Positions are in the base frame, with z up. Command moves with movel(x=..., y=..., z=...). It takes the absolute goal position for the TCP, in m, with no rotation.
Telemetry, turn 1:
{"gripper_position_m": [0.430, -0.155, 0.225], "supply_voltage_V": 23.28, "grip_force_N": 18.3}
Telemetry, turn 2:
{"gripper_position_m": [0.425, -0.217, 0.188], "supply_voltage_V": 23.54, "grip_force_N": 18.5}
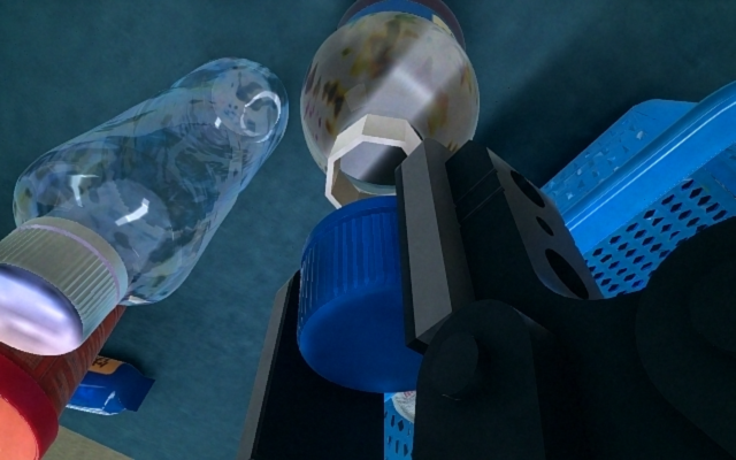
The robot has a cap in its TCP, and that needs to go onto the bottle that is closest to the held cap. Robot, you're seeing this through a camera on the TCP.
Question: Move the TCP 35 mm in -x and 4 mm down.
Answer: movel(x=0.390, y=-0.217, z=0.184)

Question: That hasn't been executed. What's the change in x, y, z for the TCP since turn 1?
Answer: [-0.005, -0.062, -0.037]

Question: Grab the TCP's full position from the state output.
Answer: [0.425, -0.217, 0.188]

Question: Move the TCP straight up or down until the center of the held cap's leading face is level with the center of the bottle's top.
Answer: movel(x=0.425, y=-0.217, z=0.158)
